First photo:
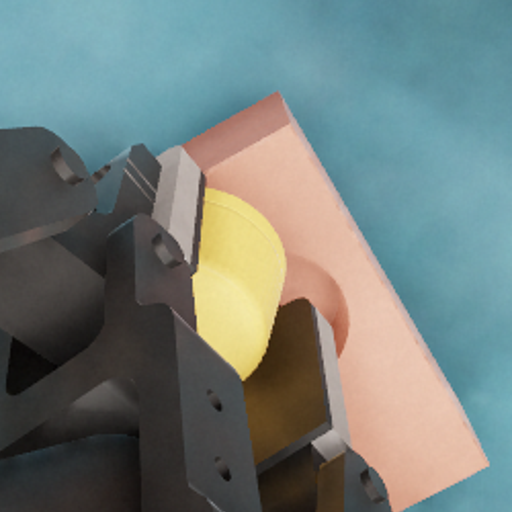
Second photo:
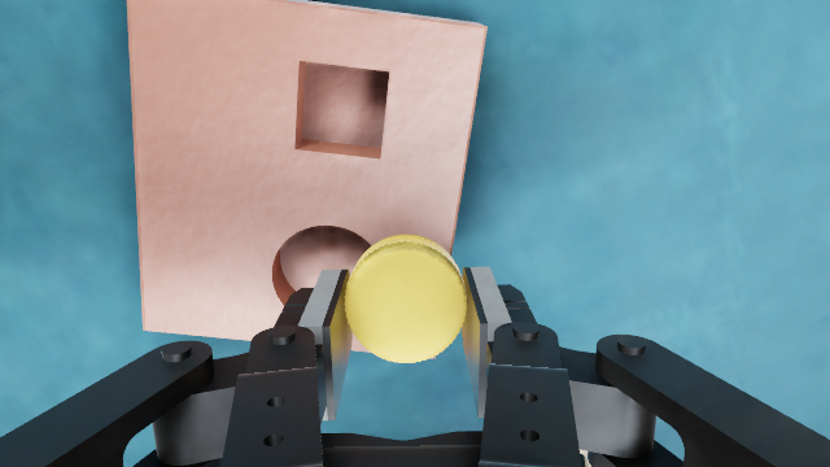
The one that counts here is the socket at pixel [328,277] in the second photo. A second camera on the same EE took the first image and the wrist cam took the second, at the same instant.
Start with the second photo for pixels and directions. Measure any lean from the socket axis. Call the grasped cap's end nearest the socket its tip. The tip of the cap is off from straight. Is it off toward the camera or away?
away
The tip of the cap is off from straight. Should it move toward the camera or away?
toward
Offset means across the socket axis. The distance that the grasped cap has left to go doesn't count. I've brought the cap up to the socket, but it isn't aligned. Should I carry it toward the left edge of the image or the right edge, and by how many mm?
The left edge, 21.8 mm
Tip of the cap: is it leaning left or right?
Right.
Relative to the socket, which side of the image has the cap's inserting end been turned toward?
Right
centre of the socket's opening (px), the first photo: (268, 326)
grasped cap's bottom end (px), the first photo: (202, 259)
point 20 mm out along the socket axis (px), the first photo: (278, 382)
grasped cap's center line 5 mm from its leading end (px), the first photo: (196, 275)
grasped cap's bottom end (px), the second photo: (406, 289)
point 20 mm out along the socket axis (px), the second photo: (318, 312)
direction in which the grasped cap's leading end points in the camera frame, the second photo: [-0.01, -0.07, 1.00]
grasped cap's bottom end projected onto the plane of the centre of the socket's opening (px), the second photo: (406, 278)
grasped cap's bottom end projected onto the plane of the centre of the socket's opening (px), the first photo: (201, 243)
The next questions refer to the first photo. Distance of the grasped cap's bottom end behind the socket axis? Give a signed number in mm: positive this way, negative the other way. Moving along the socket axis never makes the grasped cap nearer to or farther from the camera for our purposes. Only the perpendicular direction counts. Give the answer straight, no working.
-19.3
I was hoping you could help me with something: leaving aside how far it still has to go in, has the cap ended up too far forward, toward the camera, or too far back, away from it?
forward
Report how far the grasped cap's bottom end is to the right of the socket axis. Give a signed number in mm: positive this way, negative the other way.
-10.6
